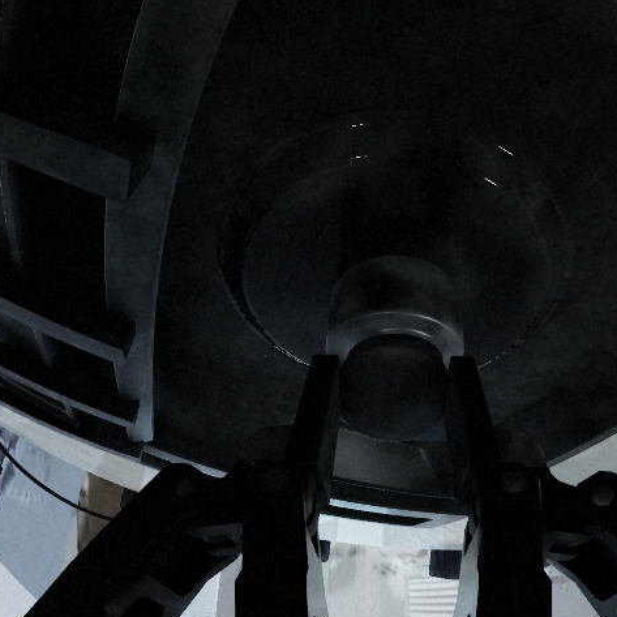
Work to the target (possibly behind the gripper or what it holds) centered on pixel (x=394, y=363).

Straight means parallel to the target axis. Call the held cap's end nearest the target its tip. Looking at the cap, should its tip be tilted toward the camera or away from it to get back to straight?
toward
